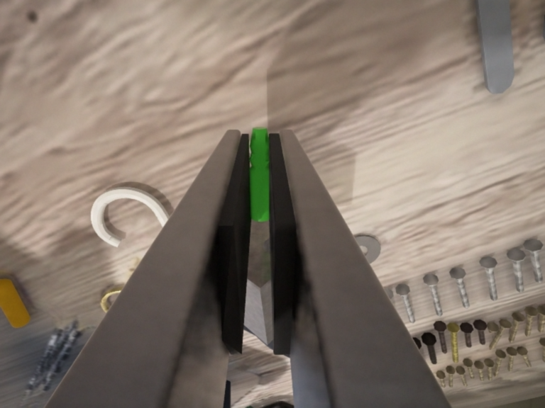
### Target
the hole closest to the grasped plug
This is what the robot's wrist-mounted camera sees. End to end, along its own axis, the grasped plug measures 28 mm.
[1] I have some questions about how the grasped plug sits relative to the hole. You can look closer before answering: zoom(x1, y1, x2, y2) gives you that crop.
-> zoom(150, 110, 360, 320)
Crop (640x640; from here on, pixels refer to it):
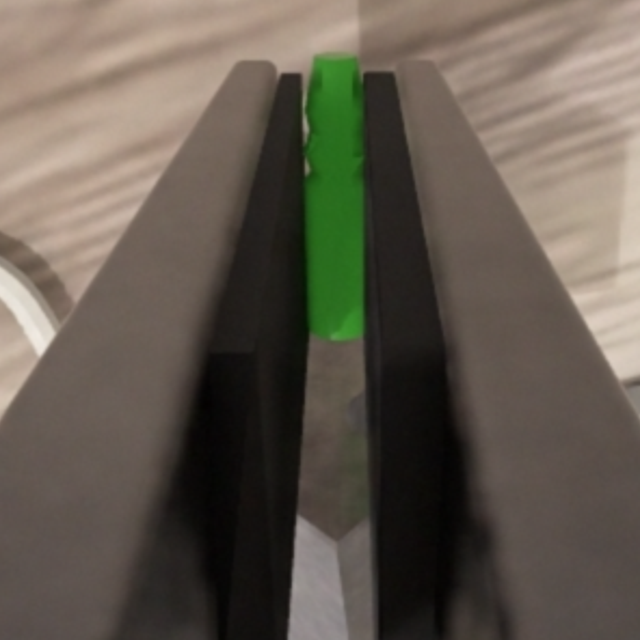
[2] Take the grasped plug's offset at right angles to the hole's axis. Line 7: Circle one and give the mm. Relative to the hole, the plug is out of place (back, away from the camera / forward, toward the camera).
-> Back, away from the camera, 5.6 mm
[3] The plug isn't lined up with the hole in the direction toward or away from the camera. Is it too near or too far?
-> Too far
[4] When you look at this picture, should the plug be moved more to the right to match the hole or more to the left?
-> right
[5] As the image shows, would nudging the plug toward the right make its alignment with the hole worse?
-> No
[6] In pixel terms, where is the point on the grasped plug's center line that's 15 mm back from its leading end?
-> (337, 189)
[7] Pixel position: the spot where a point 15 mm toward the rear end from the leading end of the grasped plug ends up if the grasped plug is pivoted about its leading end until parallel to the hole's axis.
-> (325, 199)
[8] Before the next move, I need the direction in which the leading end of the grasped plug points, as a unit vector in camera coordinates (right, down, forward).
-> [0.00, 0.91, 0.41]
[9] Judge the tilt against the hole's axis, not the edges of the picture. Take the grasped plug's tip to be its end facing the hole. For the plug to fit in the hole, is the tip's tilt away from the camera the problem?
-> No
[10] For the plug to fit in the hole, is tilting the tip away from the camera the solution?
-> Yes
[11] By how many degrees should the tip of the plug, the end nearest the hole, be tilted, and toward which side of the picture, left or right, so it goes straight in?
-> 5° to the right
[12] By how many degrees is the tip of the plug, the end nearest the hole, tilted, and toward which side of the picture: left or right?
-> 5° to the left
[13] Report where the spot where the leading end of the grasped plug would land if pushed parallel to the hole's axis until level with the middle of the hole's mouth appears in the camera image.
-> (345, 382)
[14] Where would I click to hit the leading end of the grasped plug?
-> (339, 325)
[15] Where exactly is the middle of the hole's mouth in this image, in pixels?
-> (388, 412)
